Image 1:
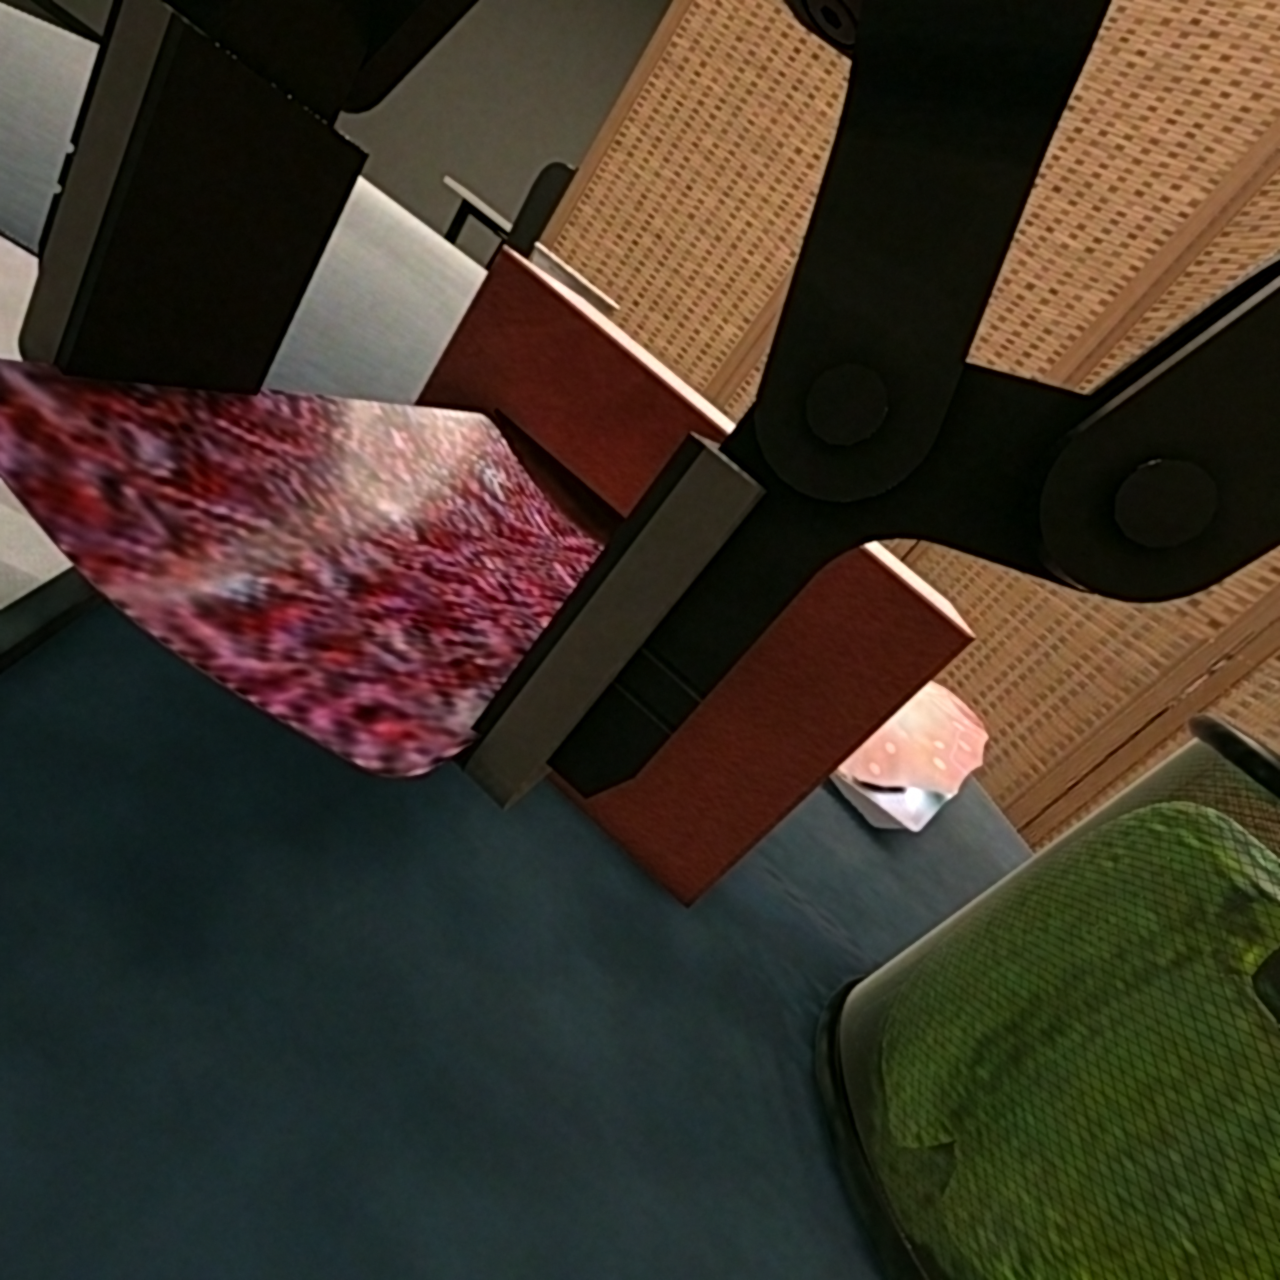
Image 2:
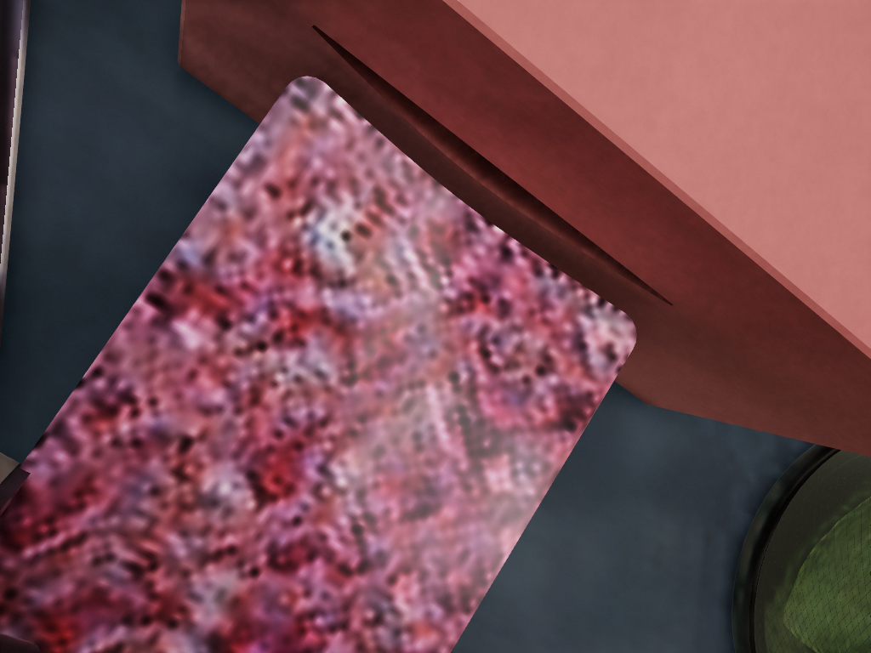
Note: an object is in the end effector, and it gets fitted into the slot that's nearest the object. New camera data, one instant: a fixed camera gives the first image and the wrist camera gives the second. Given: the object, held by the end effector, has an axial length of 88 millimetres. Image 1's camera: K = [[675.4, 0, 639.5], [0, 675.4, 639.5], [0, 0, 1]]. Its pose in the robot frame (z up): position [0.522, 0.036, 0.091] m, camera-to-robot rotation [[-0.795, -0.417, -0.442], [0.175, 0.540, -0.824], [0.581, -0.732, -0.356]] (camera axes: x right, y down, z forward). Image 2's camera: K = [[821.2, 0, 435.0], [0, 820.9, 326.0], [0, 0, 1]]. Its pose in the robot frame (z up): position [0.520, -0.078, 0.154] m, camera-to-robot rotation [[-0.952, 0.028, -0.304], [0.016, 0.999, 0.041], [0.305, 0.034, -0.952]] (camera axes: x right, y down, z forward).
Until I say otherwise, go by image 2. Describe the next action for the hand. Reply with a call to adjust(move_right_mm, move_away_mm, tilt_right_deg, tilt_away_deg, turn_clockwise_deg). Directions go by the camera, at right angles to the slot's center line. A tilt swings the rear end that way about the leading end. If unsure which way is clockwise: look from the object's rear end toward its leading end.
adjust(0.0, -0.3, 0, -2, 0)
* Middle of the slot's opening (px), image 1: [588, 514]
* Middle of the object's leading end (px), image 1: [580, 516]
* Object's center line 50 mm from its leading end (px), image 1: [425, 539]
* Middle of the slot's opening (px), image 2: [495, 180]
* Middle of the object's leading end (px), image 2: [479, 206]
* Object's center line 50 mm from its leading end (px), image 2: [260, 542]
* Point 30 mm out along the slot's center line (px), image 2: [369, 378]
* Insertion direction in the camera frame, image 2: [0.53, -0.84, 0.14]
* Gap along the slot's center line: 3.9 mm
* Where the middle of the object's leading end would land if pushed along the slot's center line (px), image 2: [494, 181]
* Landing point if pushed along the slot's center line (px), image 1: [588, 515]
